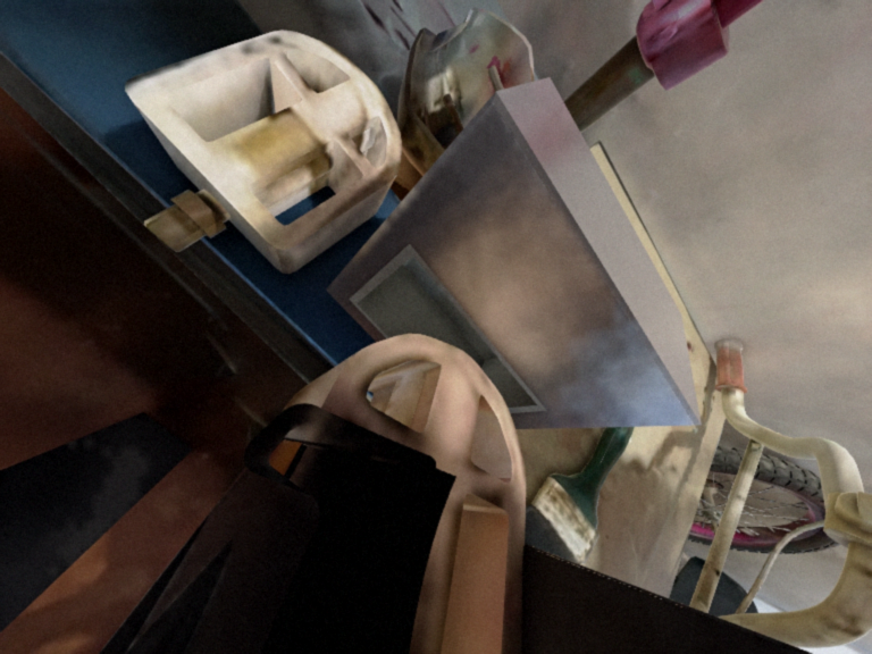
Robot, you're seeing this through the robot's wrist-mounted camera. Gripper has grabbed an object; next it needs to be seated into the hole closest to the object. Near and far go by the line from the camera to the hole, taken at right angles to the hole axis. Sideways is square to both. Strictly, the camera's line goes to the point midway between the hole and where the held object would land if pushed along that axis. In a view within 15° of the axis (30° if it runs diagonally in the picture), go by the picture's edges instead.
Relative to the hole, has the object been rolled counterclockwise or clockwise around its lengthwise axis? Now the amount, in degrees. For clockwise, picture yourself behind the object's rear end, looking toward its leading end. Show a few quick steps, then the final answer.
Across its leading end, its midline runs from (406,354) to (449,384)
Matched to the hole, that would run from (406,354) to (449,384)
So it's rolled about 0°
Final answer: 0°
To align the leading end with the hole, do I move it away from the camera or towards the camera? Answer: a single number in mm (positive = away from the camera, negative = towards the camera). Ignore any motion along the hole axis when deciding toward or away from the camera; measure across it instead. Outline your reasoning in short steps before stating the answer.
Leading end at (429,370), hole at (441,351)
Gap along the axis ≈ 9.3 mm
Pushed straight in, it lands at (441,350)
Its miss has a component of 1.0 px towards the camera
Scale that way ≈ 1.72 px/mm
Offset = 1.0 / 1.72 = 0.6 mm
Final answer: 0.6
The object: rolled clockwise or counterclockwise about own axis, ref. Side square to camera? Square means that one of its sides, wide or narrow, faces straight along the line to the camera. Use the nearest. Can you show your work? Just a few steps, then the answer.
Across its leading end, its midline runs from (406,354) to (449,384)
Square to the camera, that would run from (401,361) to (457,378)
So it's rolled about 32° clockwise
Final answer: clockwise
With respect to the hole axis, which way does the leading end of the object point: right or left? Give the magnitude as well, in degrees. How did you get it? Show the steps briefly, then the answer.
Leading end at (429,370)
20 mm back along its center line: (410,430)
If it were straight, that would be at (394,422)
The difference has a component of 17.6 px right
At about 3.66 px/mm, that's 17.6 / 3.66 = 4.8 mm
Its rear end leans asin(4.8 / 20) = 14° that way, so its leading end points left
Final answer: left, 14°
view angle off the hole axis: 54°
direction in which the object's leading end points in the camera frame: [0.24, -0.73, 0.64]
